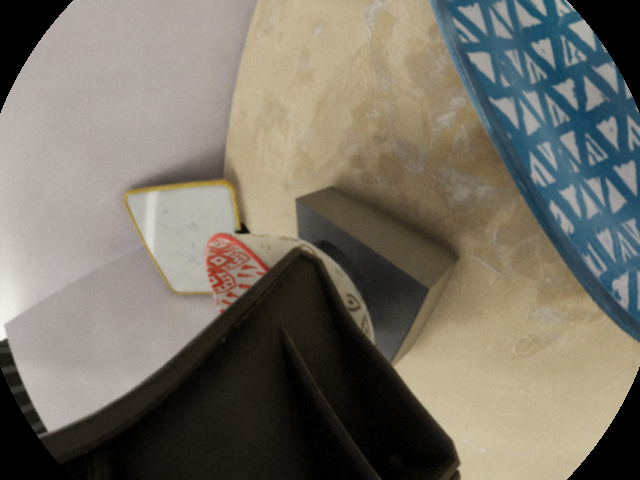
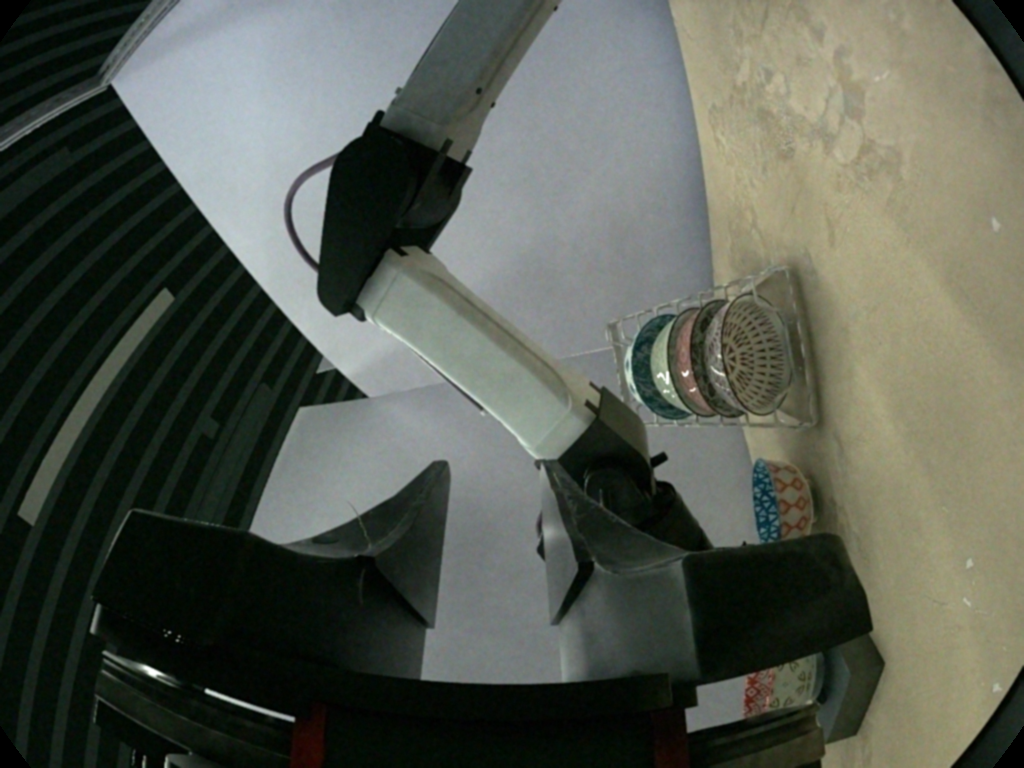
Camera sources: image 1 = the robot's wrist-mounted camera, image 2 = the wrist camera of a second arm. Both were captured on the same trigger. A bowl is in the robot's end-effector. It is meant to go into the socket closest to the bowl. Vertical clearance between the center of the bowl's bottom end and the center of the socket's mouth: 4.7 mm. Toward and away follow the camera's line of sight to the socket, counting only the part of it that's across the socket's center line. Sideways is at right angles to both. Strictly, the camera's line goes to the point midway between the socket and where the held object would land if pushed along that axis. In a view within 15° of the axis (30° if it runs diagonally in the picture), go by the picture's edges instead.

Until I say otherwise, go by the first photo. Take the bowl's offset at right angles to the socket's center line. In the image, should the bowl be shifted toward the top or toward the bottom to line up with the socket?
Toward the top
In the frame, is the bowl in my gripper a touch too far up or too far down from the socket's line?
down
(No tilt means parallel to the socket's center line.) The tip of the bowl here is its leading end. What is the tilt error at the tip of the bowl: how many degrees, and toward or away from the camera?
11° away from the camera
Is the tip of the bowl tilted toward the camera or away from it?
away
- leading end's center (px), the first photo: (333, 292)
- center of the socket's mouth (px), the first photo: (334, 282)
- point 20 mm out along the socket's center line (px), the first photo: (310, 297)
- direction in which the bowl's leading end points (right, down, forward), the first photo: [0.69, -0.33, 0.64]
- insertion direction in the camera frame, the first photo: [0.79, -0.38, 0.48]
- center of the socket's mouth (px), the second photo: (819, 675)
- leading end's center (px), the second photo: (816, 674)
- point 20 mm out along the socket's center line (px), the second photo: (799, 680)
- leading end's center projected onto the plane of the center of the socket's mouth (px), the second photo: (820, 673)
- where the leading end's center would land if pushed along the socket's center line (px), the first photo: (339, 289)
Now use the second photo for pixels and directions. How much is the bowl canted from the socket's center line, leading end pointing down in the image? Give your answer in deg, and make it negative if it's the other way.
11
